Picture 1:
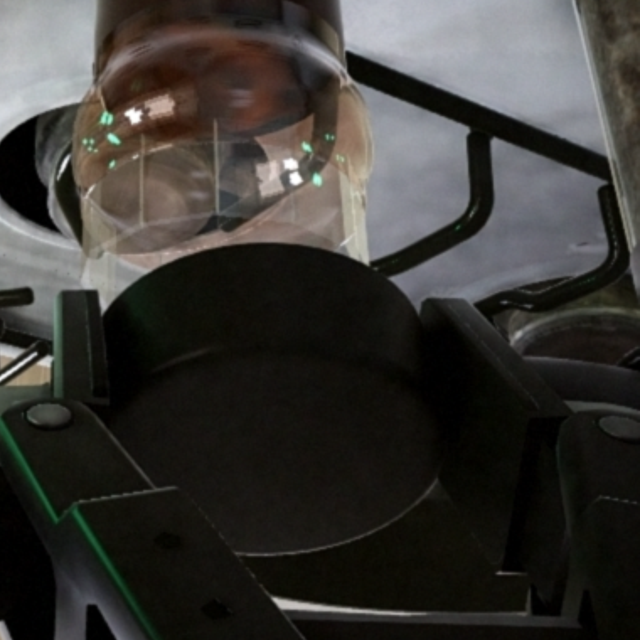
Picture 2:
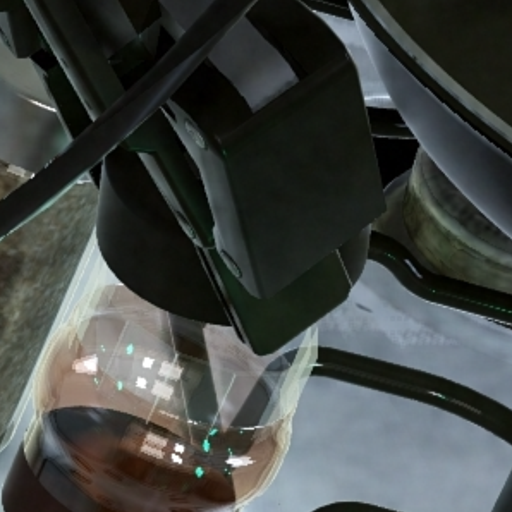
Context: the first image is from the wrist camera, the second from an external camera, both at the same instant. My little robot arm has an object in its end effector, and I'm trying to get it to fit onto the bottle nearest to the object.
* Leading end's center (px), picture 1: (252, 360)
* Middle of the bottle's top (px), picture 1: (221, 280)
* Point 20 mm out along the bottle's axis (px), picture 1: (224, 403)
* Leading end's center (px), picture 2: (231, 238)
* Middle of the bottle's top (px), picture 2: (208, 304)
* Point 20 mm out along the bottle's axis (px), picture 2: (248, 216)
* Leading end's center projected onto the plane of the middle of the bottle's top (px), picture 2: (209, 287)
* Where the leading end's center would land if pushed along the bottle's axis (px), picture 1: (250, 293)

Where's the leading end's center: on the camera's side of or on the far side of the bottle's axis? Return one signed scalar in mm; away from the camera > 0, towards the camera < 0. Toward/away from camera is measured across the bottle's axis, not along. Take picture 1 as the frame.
4

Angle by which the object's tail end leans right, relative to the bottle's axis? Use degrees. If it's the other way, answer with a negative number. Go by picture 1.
3

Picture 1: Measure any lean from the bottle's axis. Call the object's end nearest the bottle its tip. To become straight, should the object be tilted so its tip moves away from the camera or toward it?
It should be tilted so its tip moves toward the camera.

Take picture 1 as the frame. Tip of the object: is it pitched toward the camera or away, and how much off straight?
Away, 18°

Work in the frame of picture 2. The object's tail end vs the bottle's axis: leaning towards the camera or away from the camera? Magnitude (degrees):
Towards, 13 degrees
